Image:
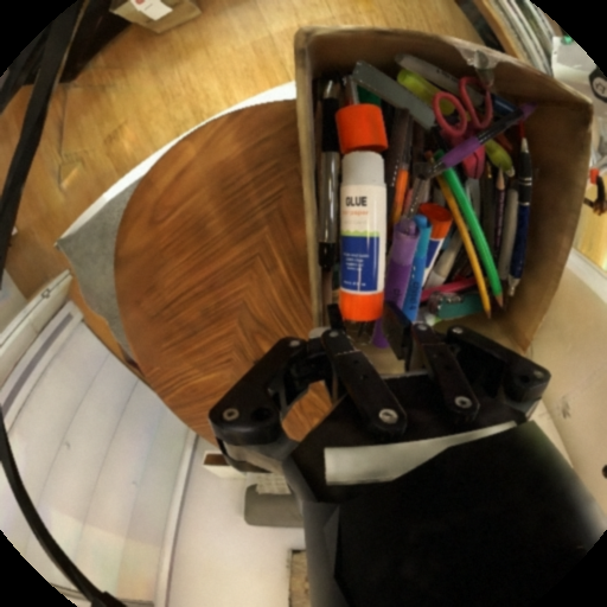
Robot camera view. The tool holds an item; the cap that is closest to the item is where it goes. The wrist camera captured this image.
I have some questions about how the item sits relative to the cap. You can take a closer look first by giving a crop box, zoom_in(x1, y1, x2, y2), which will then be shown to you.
zoom_in(280, 90, 500, 310)
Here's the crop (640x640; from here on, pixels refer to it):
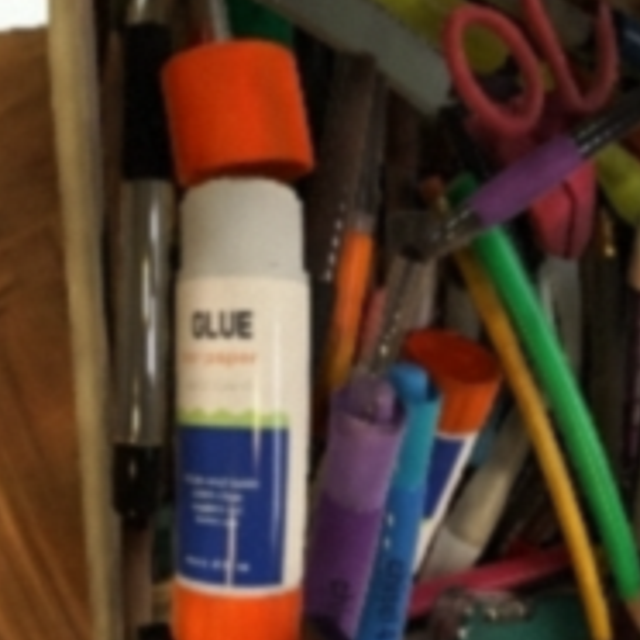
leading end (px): (239, 191)
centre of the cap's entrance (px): (246, 175)
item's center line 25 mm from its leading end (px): (244, 310)
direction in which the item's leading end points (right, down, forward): [-0.03, -0.96, -0.27]
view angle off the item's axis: 74°
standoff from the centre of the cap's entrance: 3.1 mm
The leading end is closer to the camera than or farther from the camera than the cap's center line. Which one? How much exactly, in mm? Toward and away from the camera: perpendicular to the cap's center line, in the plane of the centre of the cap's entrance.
Can't tell exactly from this view: probably between 10.0 mm closer and 4.0 mm farther. A closer look or another angle would help.
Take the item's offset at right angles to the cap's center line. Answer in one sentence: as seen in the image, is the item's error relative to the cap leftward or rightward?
Its error is leftward.
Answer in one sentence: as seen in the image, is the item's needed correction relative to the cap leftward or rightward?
Its needed correction is rightward.
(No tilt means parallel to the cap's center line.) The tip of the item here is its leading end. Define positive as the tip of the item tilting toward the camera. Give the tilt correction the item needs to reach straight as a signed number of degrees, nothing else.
5
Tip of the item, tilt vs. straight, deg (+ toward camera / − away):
-5°
